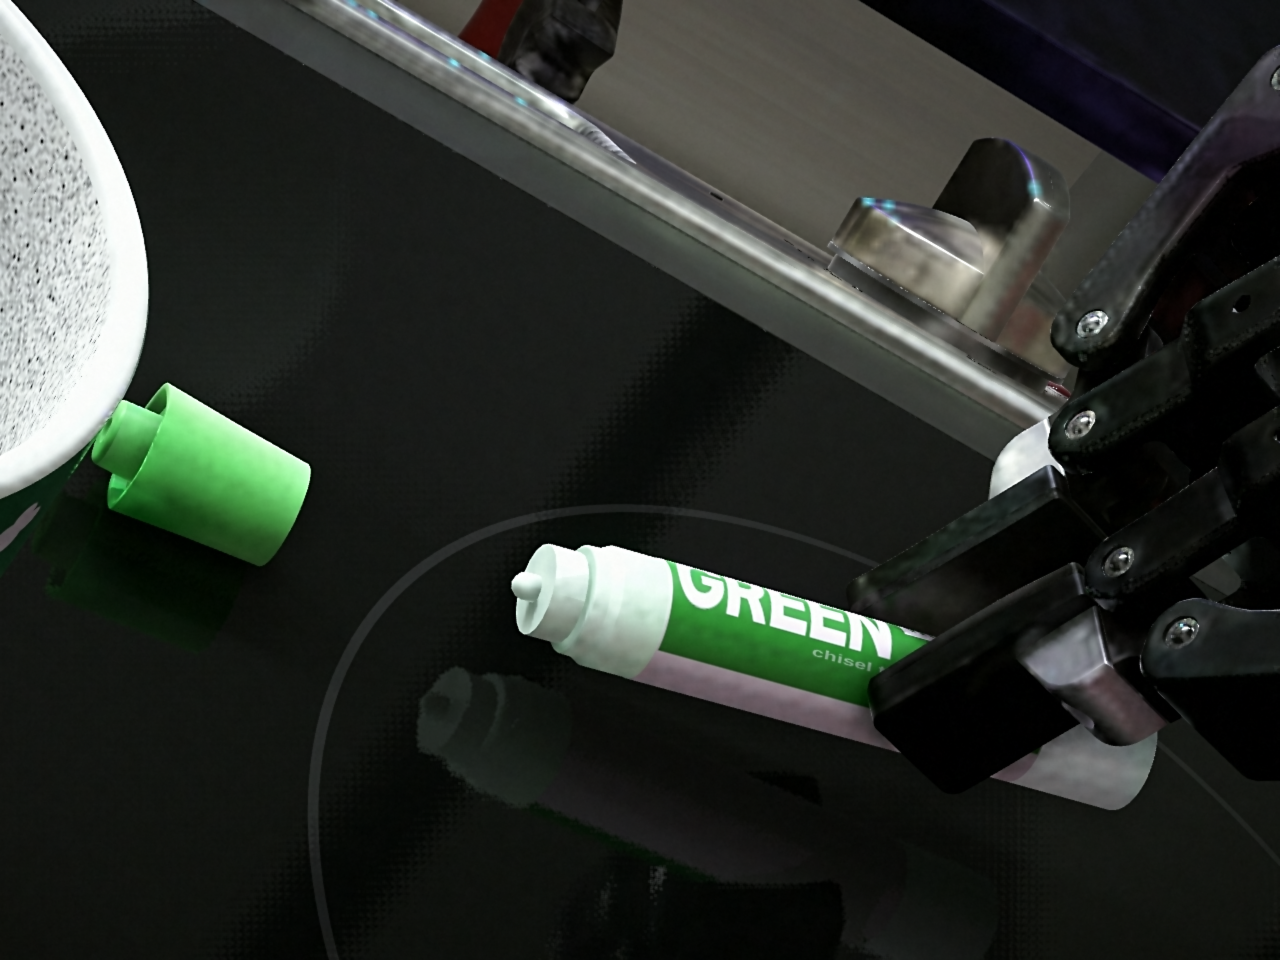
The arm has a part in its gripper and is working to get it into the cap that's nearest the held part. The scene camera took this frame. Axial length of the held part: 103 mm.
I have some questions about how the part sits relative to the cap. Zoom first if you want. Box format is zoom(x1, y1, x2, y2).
zoom(90, 170, 770, 850)
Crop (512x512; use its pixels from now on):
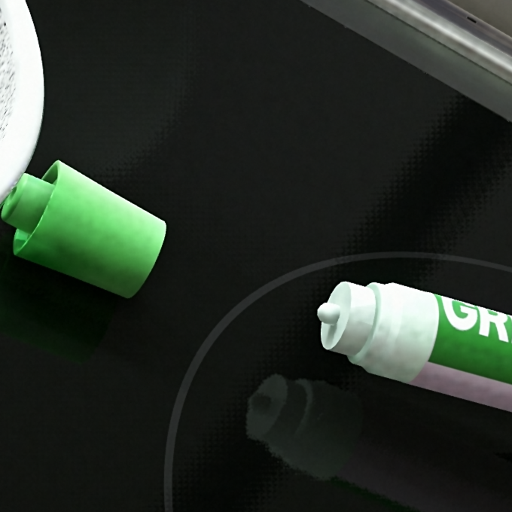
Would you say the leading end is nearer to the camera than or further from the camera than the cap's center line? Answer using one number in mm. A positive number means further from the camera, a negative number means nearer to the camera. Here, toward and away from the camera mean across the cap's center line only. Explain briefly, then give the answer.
Leading end at (318, 310), cap at (145, 259)
Gap along the axis ≈ 34.6 mm
Pushed straight in, it lands at (157, 233)
Its miss has a component of 1.0 px further from the camera
Scale that way ≈ 1.22 px/mm
Offset = 1.0 / 1.22 = 0.8 mm
So: 0.8
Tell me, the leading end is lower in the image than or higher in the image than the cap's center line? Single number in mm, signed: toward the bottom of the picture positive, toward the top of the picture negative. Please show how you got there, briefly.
Leading end at (318, 310), cap at (145, 259)
Gap along the axis ≈ 34.6 mm
Pushed straight in, it lands at (157, 233)
Its miss has a component of 29.4 px toward the top of the picture
Scale that way ≈ 5.39 px/mm
Offset = 29.4 / 5.39 = 5.5 mm
So: -5.5
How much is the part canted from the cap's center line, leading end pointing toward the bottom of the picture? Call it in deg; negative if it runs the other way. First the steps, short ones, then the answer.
Leading end at (318, 310)
30 mm back along its center line: (458, 349)
If it were straight, that would be at (453, 375)
The difference has a component of 26.1 px toward the top of the picture
At about 5.19 px/mm, that's 26.1 / 5.19 = 5.0 mm
Its back end leans asin(5.0 / 30) = 10° that way, so its leading end points toward the bottom of the picture
So: 10
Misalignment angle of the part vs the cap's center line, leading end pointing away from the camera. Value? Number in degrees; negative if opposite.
-4
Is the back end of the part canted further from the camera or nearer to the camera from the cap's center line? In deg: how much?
further, 4°
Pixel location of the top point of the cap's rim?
(162, 224)
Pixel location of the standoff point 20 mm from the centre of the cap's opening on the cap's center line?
(239, 304)
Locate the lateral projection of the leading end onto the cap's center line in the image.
(306, 337)
